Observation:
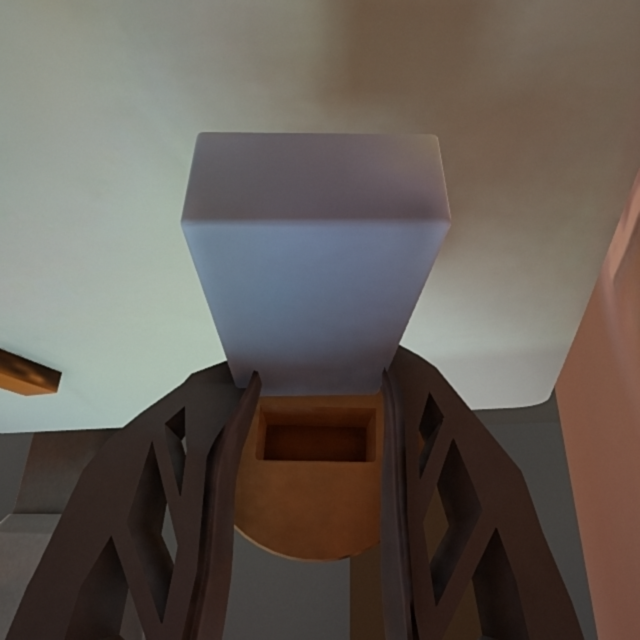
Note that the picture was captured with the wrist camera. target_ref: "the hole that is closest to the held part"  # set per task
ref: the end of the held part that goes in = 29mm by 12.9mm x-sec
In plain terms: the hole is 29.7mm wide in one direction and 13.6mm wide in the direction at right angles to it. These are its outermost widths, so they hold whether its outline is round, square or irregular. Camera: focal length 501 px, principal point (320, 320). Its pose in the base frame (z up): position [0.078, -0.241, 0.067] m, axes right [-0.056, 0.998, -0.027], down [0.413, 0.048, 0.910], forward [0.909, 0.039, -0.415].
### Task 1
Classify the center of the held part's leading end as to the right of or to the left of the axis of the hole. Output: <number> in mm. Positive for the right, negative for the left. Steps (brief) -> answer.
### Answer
Leading end at (309, 370), hole at (316, 433)
Gap along the axis ≈ 23.9 mm
Pushed straight in, it lands at (308, 400)
Its miss has a component of 8.2 px to the left
Scale that way ≈ 3.99 px/mm
Offset = 8.2 / 3.99 = 2.1 mm
So: -2.1

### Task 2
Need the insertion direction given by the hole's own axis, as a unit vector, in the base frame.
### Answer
[1.00, 0.03, 0.00]

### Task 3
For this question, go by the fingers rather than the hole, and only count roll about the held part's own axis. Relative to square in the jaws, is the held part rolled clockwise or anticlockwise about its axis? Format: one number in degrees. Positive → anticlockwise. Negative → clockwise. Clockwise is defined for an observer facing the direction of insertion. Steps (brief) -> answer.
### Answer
Across its leading end, its midline runs from (240, 370) to (377, 370)
Square in the fingers, that would run from (240, 368) to (377, 372)
So it's rolled about 2° anticlockwise
So: +2

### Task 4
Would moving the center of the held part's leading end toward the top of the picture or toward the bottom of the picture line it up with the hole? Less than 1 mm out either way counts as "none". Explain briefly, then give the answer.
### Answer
Leading end at (309, 370), hole at (316, 433)
Gap along the axis ≈ 23.9 mm
Pushed straight in, it lands at (308, 400)
Its miss has a component of 32.9 px toward the top of the picture
Scale that way ≈ 3.95 px/mm
Offset = 32.9 / 3.95 = 8.3 mm
So: down

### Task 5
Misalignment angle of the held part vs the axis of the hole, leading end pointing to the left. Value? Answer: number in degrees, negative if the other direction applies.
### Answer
+1

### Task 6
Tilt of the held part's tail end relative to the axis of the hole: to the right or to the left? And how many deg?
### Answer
right, 1°

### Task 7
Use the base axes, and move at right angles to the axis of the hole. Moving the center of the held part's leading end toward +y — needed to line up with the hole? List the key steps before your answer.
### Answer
Move to the right ≈ 2.1 mm, along [-0.03, 1.00, -0.03]
Move toward the bottom of the picture ≈ 8.3 mm, along [0.00, 0.03, 1.00]
y: 2.1 × 1.0 + 8.3 × 0.03 = 2.3 mm
So: yes

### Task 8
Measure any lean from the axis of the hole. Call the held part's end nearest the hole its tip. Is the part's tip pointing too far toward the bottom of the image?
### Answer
Yes

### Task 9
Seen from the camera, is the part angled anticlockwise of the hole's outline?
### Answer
Yes

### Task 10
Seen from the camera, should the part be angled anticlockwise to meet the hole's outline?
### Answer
No

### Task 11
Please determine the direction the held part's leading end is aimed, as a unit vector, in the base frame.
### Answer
[1.00, 0.02, 0.06]
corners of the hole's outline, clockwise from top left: (259, 405), (376, 408), (377, 463), (255, 460)
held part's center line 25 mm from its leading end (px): (311, 313)
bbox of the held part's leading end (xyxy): [238, 343, 379, 398]
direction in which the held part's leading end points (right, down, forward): [-0.03, 0.47, 0.88]
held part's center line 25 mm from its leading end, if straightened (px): (310, 321)
